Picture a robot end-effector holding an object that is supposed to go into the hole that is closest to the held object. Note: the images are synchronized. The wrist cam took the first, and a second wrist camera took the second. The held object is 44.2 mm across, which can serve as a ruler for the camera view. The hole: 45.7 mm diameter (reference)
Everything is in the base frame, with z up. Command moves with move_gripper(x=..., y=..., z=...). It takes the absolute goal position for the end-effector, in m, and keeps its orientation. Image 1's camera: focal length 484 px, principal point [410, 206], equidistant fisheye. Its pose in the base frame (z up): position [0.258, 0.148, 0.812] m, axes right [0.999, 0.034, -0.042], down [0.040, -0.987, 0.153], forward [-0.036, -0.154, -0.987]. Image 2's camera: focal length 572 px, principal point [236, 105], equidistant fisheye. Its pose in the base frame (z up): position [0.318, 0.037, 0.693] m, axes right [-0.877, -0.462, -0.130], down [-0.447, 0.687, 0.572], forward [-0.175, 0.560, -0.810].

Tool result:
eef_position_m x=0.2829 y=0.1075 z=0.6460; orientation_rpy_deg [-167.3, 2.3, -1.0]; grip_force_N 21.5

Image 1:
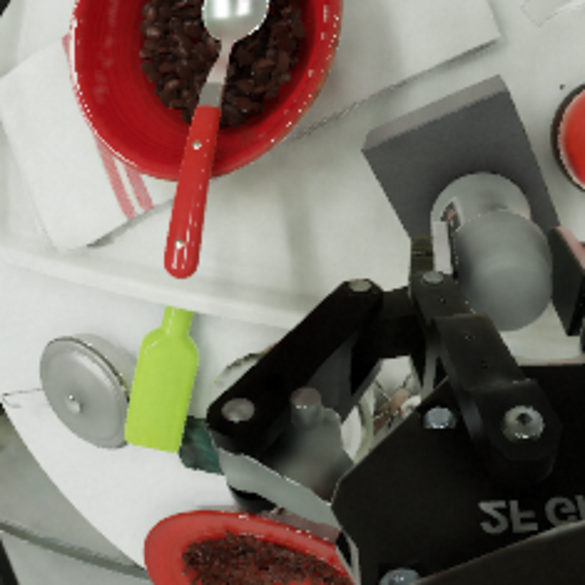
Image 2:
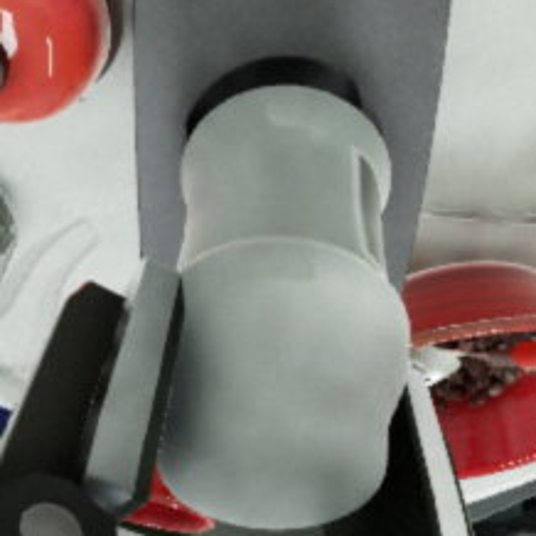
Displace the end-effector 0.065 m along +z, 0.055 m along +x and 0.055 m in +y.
move_gripper(x=0.3379, y=0.1625, z=0.7110)
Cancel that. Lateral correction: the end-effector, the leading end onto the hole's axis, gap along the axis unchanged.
move_gripper(x=0.2839, y=0.1056, z=0.6454)
